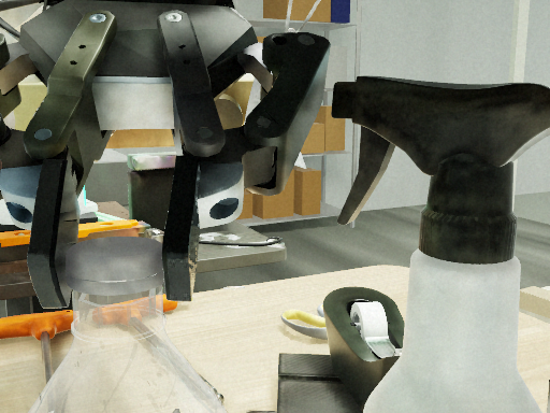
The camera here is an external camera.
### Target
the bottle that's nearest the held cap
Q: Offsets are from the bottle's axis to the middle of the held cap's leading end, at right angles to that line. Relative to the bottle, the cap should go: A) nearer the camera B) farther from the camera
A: B

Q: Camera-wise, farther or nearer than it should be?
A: Nearer

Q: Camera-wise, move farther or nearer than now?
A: Farther
